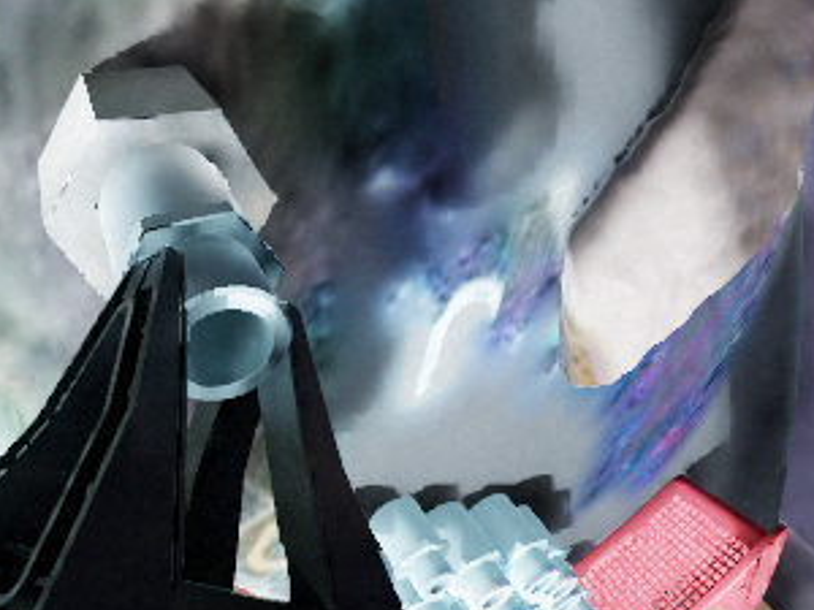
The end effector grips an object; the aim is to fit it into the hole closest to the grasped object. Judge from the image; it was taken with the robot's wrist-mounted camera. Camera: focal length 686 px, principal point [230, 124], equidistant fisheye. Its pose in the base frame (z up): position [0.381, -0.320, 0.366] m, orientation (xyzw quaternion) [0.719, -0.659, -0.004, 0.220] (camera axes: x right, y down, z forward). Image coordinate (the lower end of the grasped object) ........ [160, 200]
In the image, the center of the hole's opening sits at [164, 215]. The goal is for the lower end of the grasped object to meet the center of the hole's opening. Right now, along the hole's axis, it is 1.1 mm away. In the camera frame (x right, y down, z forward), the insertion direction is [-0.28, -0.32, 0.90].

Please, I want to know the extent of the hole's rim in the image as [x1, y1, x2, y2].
[94, 149, 232, 275]
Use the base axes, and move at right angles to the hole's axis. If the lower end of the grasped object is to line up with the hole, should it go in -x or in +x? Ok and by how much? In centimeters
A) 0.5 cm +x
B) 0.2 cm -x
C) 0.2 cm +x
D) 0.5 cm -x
D
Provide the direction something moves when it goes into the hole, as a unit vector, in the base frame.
[0.00, 0.00, -1.00]
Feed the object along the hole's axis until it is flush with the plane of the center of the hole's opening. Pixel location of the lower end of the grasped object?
[159, 198]
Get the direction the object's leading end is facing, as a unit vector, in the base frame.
[0.01, -0.01, -1.00]
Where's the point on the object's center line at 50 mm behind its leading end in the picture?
[209, 314]
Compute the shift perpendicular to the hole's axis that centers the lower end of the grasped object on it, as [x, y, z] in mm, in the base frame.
[-4.5, -1.6, 0.0]
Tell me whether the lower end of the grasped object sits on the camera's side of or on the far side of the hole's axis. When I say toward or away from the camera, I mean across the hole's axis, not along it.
camera's side
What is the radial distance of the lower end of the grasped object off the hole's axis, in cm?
0.5 cm
